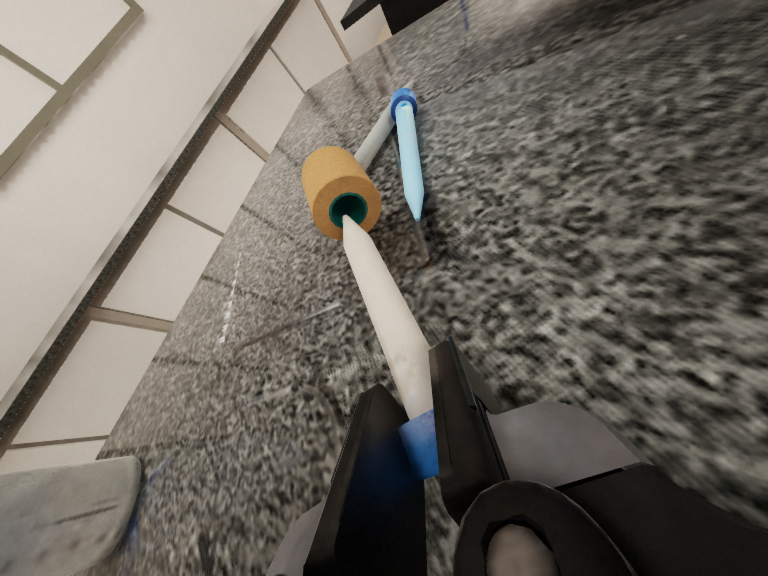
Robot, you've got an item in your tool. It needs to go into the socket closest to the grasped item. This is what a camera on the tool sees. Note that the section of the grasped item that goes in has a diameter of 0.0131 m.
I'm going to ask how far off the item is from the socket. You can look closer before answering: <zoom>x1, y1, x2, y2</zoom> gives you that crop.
<zoom>280, 180, 390, 290</zoom>
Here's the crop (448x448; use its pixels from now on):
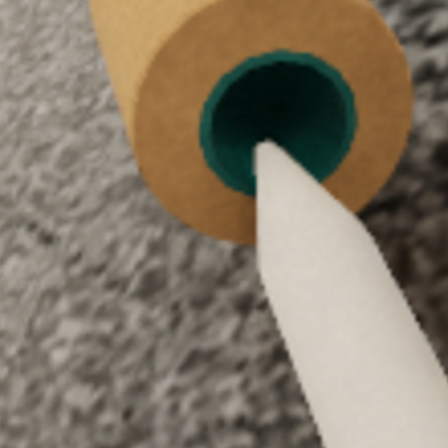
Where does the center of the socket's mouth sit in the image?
(280,129)
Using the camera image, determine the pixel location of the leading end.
(267,151)
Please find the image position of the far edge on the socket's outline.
(305,183)
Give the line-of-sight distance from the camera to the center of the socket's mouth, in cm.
12.4 cm
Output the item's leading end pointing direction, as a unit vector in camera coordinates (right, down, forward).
[-0.35, -0.74, 0.57]
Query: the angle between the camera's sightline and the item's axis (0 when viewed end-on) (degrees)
35°
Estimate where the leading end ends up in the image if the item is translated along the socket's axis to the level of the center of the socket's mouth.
(261,138)
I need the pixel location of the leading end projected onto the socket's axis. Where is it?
(286,141)
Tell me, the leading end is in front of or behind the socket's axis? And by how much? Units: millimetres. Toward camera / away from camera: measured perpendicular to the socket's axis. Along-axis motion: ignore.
0 mm
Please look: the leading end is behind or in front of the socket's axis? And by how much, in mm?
0 mm
